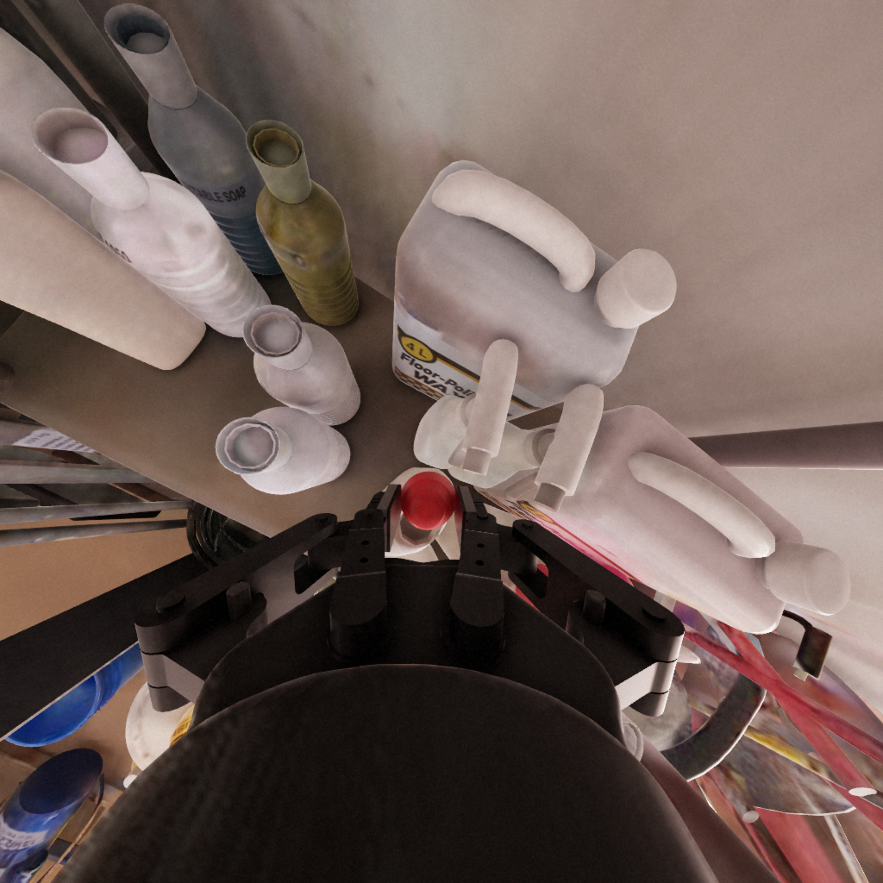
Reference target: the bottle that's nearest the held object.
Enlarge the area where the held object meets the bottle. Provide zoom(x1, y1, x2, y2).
zoom(330, 430, 490, 590)
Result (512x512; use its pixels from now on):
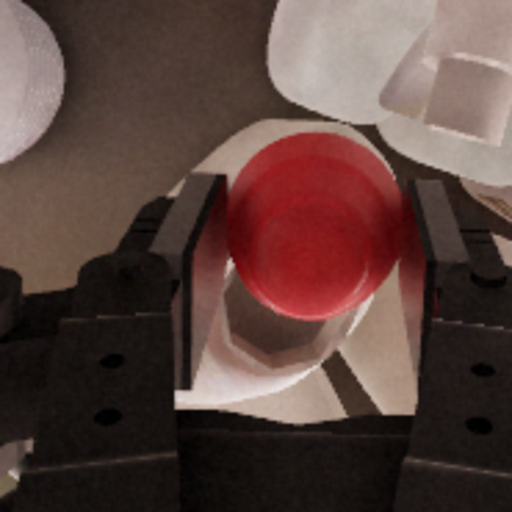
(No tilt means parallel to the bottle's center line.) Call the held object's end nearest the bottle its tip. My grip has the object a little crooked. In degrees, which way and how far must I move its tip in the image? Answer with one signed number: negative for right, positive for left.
10°
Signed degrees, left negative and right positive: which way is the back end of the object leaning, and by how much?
-10°
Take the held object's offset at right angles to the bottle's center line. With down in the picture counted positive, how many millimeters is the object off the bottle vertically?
-17.7 mm
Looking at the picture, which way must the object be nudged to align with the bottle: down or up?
Down
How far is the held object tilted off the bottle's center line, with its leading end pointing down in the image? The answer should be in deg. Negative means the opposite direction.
-3
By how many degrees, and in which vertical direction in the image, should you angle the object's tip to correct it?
3° down
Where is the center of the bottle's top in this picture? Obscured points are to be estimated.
(286, 304)
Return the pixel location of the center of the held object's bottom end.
(315, 221)
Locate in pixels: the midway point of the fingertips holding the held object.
(313, 238)
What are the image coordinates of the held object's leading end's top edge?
(315, 131)
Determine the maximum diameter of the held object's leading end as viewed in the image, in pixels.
182 px
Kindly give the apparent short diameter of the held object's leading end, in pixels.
179 px
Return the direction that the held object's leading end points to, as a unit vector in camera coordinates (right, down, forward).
[-0.02, 0.02, 1.00]
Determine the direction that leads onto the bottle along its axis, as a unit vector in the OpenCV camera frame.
[-0.20, 0.08, 0.98]
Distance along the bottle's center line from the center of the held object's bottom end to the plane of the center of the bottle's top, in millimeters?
Hard to tell when looking along the axis: about 0 to 17 mm. A look from the side would help.
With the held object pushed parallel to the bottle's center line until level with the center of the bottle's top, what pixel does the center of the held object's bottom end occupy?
(308, 215)
